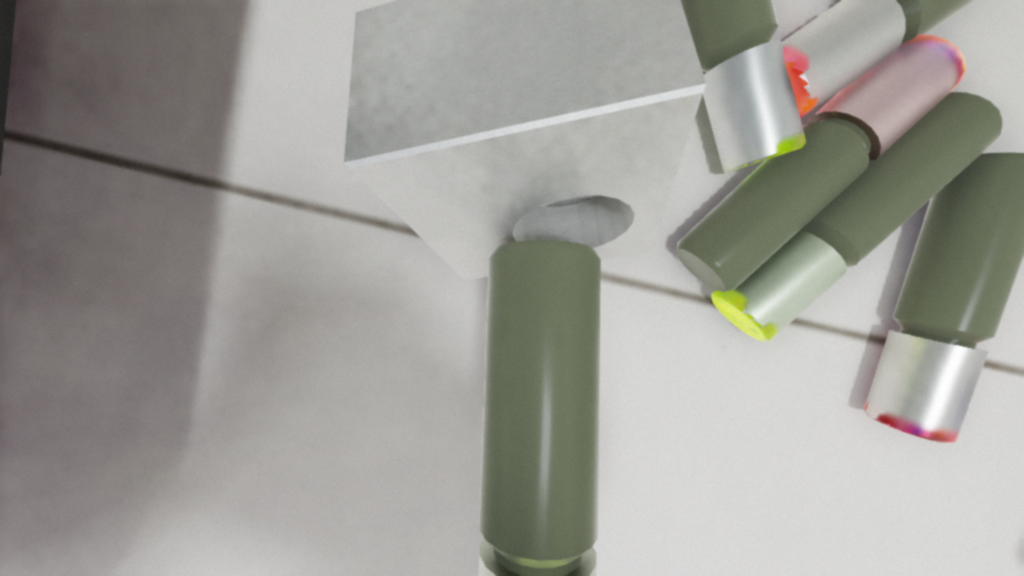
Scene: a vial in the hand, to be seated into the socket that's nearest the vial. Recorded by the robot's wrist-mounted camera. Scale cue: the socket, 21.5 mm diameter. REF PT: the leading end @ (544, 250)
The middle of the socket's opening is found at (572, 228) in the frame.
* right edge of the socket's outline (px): (634, 219)
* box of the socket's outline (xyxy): [512, 195, 634, 253]
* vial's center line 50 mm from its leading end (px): (537, 544)
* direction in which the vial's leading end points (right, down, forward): [0.03, -1.00, 0.09]
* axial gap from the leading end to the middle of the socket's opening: 3.5 mm
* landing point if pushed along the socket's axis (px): (542, 233)
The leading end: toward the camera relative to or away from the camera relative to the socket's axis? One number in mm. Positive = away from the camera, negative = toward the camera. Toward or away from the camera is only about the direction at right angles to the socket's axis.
0.0
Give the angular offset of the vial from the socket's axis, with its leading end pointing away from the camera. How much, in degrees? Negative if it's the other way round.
-13
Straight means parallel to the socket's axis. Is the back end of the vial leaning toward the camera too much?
No
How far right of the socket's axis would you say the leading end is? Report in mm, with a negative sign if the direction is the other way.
-5.4
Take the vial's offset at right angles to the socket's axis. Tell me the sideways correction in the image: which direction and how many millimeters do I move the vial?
Right, 5.4 mm
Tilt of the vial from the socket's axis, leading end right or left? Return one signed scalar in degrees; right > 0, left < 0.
8
